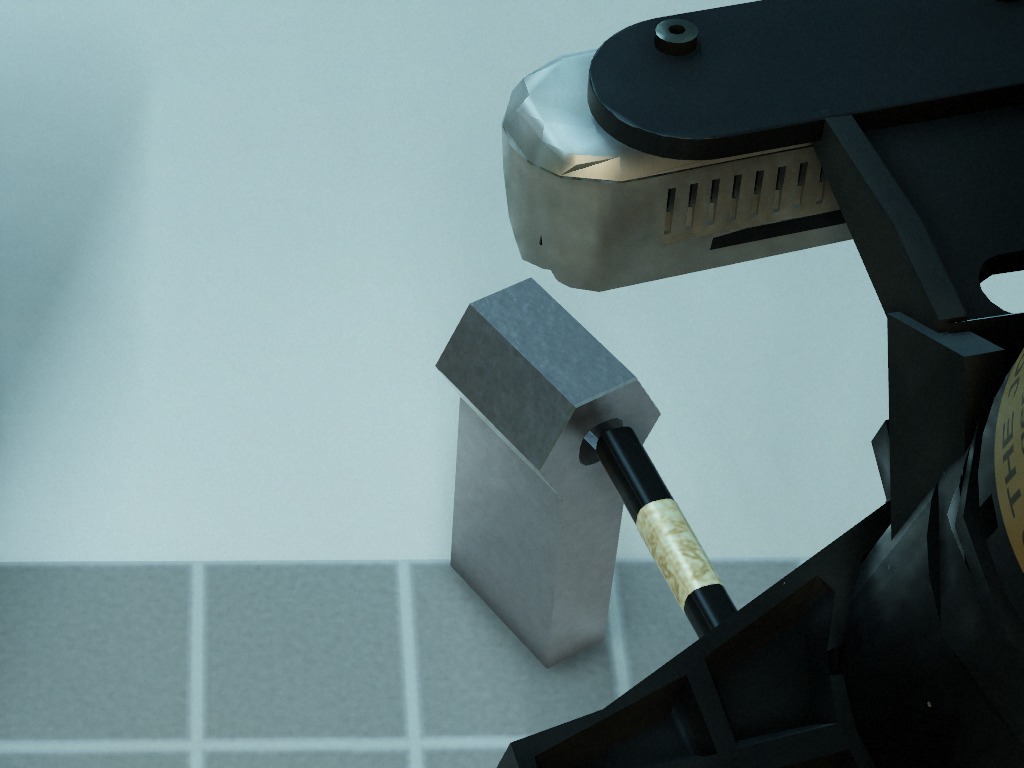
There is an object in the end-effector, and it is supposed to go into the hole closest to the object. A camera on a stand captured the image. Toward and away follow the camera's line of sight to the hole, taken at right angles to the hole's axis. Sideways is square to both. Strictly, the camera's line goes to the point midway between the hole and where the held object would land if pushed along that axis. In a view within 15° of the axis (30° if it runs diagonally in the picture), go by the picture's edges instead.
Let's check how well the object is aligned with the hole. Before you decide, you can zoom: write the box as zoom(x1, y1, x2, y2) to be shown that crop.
zoom(520, 350, 720, 550)
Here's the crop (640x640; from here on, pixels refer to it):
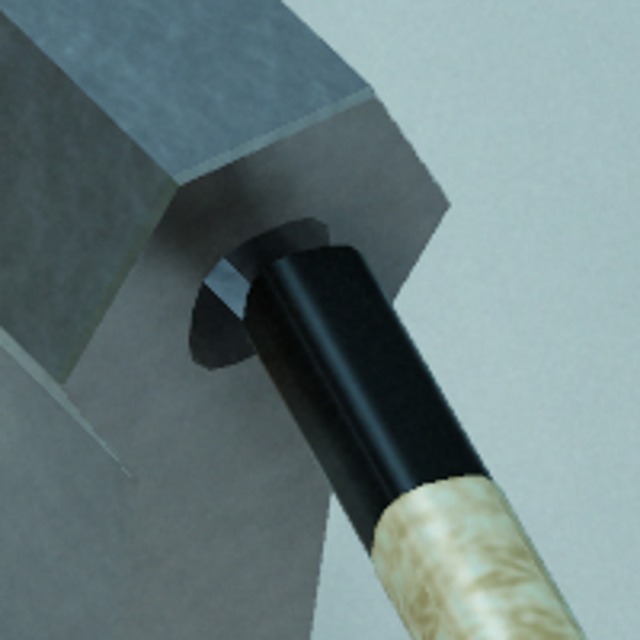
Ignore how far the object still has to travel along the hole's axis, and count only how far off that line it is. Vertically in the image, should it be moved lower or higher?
Lower
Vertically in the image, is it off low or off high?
High
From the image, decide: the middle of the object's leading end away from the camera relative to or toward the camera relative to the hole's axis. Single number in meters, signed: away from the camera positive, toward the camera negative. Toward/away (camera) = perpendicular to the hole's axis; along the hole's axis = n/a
-0.002
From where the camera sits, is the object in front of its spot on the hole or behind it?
in front
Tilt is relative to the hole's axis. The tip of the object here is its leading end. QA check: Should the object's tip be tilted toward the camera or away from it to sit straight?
The tip should be tilted 7.3° toward the camera.
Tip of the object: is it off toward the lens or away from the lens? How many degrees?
Away from the lens, 7.3°
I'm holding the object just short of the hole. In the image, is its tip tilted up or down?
Up
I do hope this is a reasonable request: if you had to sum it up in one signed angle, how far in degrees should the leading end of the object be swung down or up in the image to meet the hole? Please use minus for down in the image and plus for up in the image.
-12.6°
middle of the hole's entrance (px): [260, 293]
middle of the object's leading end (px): [300, 286]
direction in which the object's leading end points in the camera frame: [-0.36, -0.67, 0.65]
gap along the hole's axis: 0.003 m
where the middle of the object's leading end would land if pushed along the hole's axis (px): [268, 255]
